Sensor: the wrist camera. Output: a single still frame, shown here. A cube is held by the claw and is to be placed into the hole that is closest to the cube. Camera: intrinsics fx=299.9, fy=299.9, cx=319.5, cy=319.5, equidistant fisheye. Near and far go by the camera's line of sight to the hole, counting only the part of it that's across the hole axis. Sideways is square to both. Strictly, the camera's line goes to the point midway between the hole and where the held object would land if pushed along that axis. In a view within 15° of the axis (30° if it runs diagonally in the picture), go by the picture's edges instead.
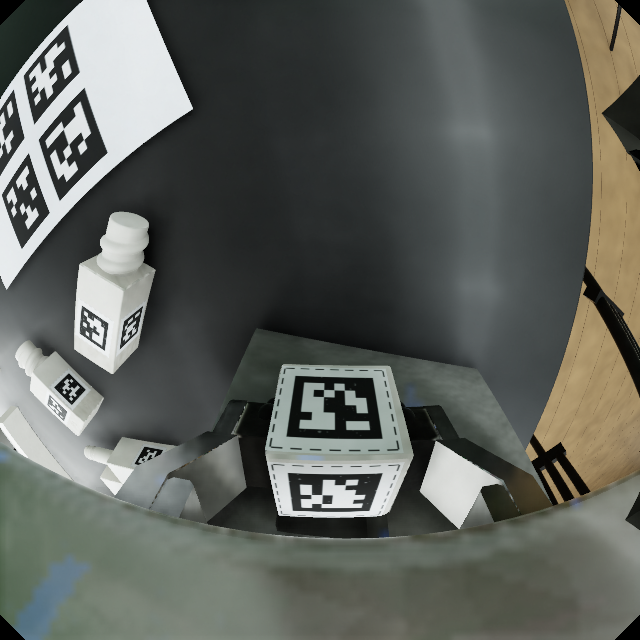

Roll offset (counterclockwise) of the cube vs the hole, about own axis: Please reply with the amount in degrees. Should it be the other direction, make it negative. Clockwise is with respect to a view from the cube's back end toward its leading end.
+2
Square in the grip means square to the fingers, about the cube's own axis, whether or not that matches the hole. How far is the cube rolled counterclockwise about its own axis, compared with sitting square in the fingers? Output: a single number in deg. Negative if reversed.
+1
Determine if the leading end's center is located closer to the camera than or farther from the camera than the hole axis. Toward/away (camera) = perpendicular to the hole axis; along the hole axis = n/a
farther
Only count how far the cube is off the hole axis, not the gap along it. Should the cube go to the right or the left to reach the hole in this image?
The right
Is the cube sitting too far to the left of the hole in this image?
Yes
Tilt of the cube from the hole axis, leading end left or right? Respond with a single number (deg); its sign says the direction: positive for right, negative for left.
+9
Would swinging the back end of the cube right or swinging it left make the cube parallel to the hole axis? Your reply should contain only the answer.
right
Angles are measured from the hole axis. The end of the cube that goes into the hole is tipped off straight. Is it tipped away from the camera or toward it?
away
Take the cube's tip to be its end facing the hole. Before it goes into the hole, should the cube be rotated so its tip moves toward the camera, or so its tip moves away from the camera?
It should be rotated so its tip moves toward the camera.
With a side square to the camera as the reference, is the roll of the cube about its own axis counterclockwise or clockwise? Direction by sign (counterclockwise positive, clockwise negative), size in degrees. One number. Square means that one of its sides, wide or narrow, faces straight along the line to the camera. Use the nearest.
+5
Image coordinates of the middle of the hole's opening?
(334, 490)
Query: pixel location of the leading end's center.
(332, 472)
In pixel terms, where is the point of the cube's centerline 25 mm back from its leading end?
(337, 417)
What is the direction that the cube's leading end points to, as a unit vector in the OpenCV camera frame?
[-0.02, 0.87, 0.49]
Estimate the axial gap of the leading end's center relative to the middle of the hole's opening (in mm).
3.9 mm
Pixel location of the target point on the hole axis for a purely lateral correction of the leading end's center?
(337, 483)
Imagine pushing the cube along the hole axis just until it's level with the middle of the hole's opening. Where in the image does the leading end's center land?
(329, 479)
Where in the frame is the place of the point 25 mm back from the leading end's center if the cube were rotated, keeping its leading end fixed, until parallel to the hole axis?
(356, 416)
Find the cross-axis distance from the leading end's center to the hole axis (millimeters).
3.9 mm
